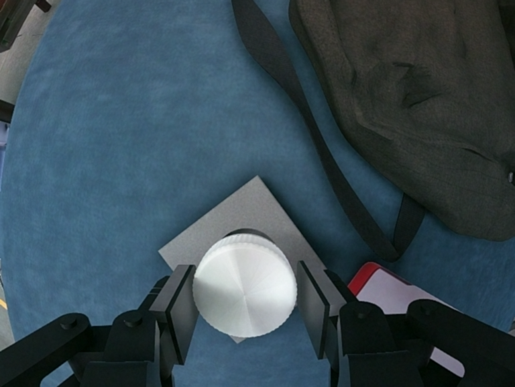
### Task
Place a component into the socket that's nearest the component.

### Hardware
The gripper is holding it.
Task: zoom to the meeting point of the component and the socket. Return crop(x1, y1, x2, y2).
crop(160, 180, 330, 350)
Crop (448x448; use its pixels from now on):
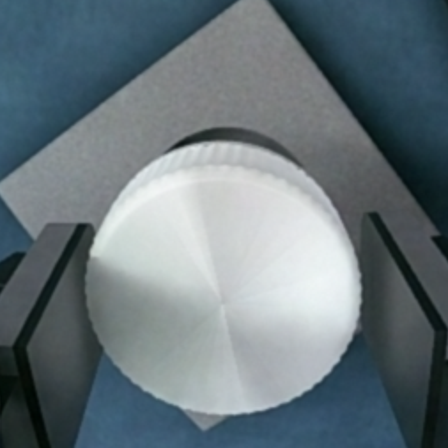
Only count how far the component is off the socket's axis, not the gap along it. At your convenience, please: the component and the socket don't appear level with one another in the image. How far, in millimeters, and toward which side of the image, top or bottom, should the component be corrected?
Toward the bottom, 7.3 mm
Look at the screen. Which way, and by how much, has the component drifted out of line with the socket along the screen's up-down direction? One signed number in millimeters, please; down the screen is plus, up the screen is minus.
-7.3 mm
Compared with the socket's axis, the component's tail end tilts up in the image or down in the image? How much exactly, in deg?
down, 0.5°
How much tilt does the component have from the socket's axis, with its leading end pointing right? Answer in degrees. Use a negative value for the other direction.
-0.8
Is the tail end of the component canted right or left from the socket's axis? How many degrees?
right, 0.8°
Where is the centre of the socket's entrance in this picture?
(229, 213)
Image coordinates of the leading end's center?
(225, 258)
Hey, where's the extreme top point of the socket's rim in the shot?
(228, 126)
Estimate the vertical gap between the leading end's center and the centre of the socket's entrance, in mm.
53.9 mm
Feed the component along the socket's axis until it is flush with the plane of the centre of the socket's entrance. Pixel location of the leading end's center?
(229, 185)
